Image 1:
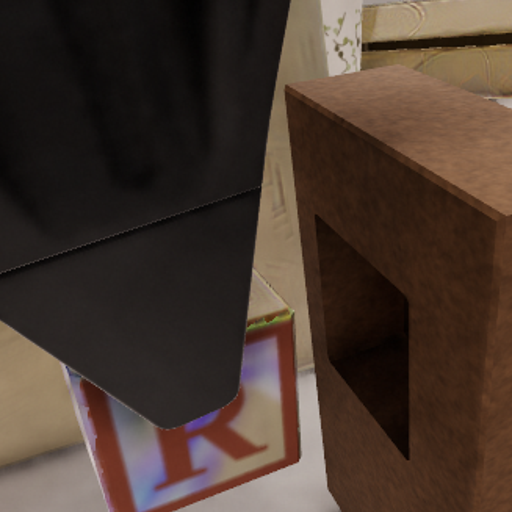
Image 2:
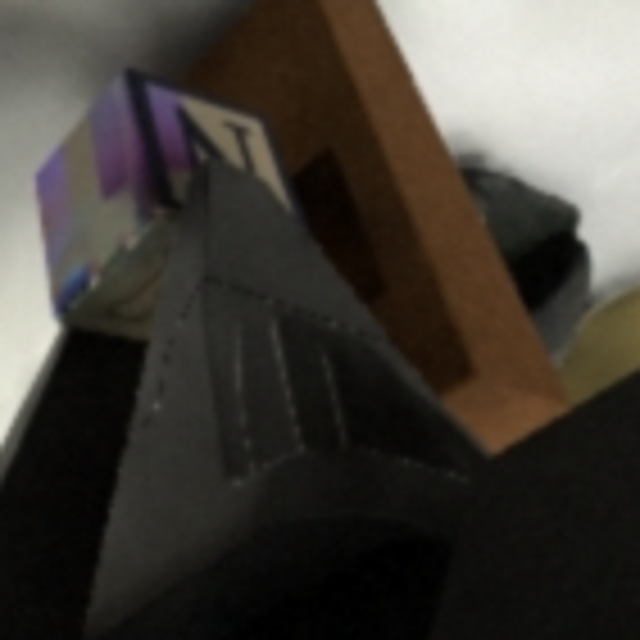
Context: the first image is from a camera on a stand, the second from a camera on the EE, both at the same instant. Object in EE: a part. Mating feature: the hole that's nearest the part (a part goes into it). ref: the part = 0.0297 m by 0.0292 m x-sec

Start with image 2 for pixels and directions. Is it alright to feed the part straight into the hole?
No. Tilt the part's tail end 5° up in the image, pivoting on its leading end. Move the part 1.8 mm down in the image and 3.8 mm away from the camera. Then slide it straight in.
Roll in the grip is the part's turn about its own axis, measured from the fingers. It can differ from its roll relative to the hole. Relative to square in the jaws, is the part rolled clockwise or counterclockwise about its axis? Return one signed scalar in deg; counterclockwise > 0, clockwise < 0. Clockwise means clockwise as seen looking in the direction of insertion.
0
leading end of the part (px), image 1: [262, 343]
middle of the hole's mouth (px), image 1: [360, 334]
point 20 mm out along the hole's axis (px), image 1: [249, 371]
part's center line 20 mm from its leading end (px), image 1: [141, 379]
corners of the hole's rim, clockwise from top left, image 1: [314, 212], [409, 298], [409, 463], [327, 359]
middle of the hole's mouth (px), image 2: [292, 264]
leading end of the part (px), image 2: [239, 233]
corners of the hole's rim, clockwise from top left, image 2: [216, 242], [331, 142], [387, 292], [251, 391]
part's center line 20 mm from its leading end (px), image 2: [141, 206]
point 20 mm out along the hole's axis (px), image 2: [206, 231]
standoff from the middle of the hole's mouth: 16.2 mm
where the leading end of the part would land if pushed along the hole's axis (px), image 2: [309, 260]
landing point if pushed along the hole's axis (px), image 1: [350, 316]
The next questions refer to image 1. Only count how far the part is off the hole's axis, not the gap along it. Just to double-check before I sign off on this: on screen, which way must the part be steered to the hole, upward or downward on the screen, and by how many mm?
Downward, 3.6 mm
